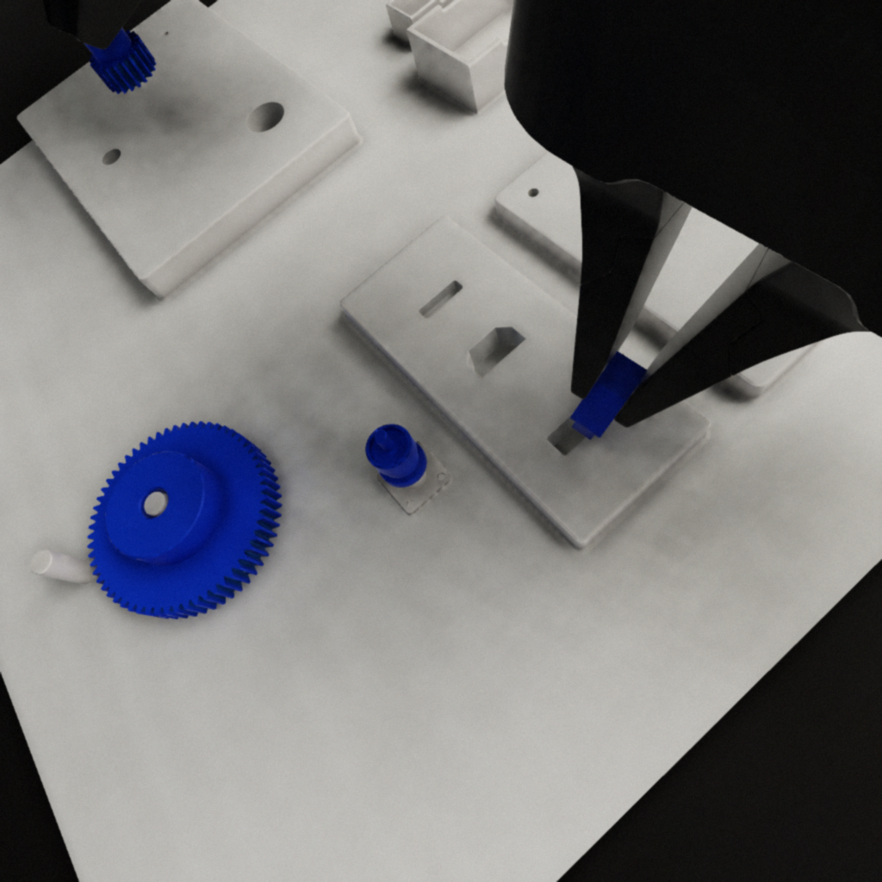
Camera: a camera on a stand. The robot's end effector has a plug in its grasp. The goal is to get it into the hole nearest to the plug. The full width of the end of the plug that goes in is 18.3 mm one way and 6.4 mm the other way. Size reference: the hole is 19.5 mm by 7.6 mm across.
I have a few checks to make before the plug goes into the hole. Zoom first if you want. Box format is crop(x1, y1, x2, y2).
crop(520, 330, 700, 510)
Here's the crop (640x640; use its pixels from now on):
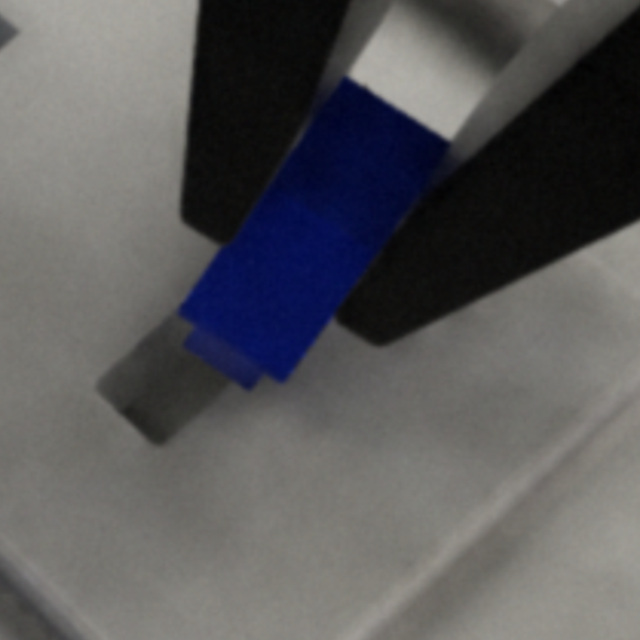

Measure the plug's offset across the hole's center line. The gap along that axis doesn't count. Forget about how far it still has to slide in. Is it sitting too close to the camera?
No

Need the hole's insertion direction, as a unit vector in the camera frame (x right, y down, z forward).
[0.22, 0.38, 0.90]

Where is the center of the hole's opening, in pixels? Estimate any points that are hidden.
(212, 336)

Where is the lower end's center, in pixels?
(279, 279)

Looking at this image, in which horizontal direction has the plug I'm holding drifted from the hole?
To the right.

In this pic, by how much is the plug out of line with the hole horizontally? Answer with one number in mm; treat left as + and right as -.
-5.3 mm

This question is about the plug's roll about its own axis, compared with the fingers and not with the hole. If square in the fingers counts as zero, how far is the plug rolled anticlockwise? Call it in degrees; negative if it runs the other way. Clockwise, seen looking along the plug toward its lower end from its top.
-1

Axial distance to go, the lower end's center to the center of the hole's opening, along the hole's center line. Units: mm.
1.6 mm

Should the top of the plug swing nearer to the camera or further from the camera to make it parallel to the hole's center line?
further

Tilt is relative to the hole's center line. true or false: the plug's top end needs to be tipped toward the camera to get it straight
false

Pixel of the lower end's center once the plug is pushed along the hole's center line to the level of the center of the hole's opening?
(279, 288)

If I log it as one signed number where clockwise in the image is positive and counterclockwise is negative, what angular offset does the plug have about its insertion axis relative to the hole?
-12°

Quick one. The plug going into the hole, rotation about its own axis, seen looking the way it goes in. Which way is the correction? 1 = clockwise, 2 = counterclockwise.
1

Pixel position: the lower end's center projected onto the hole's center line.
(211, 328)

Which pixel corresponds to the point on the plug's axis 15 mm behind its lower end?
(323, 217)

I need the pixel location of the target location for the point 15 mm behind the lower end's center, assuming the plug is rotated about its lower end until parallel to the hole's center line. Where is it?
(282, 192)

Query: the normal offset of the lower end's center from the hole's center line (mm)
6.7
